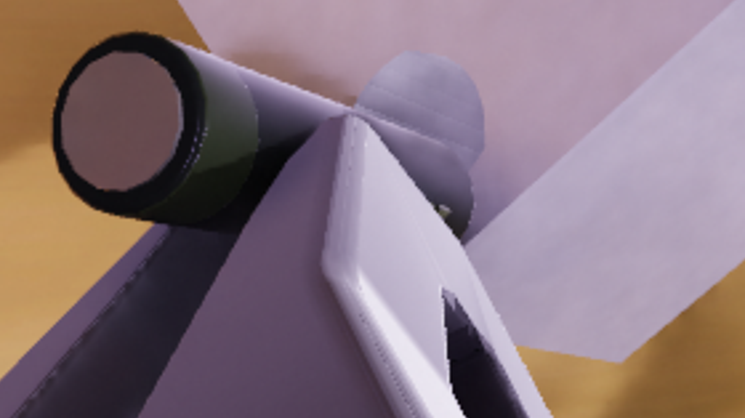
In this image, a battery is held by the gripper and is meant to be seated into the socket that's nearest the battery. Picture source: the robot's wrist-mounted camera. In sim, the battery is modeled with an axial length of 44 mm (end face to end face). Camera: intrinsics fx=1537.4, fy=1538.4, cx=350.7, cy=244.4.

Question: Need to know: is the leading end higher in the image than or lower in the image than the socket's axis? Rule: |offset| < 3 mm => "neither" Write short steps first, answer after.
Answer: Leading end at (422, 203), socket at (415, 128)
Gap along the axis ≈ 1.6 mm
Pushed straight in, it lands at (431, 206)
Its miss has a component of 67.8 px down in the image
Scale that way ≈ 12.21 px/mm
Offset = 67.8 / 12.21 = 5.6 mm
Answer: Lower
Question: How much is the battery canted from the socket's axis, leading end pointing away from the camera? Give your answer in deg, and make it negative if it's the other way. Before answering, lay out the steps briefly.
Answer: Leading end at (422, 203)
30 mm back along its center line: (241, 154)
If it were straight, that would be at (191, 131)
The difference has a component of 51.3 px towards the camera
At about 12.26 px/mm, that's 51.3 / 12.26 = 4.2 mm
Its rear end leans asin(4.2 / 30) = 8° that way, so its leading end points away from the camera
Answer: +8
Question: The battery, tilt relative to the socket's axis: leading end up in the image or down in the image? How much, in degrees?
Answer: 0°
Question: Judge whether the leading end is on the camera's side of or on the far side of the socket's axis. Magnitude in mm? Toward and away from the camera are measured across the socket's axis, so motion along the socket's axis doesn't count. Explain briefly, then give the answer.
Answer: Leading end at (422, 203), socket at (415, 128)
Gap along the axis ≈ 1.6 mm
Pushed straight in, it lands at (431, 206)
Its miss has a component of 41.4 px towards the camera
Scale that way ≈ 10.38 px/mm
Offset = 41.4 / 10.38 = 4.0 mm
Answer: Camera's side, 4.0 mm
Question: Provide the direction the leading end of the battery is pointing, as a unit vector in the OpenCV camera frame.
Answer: [0.42, 0.08, 0.90]
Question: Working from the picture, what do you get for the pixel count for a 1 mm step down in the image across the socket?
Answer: 12.1
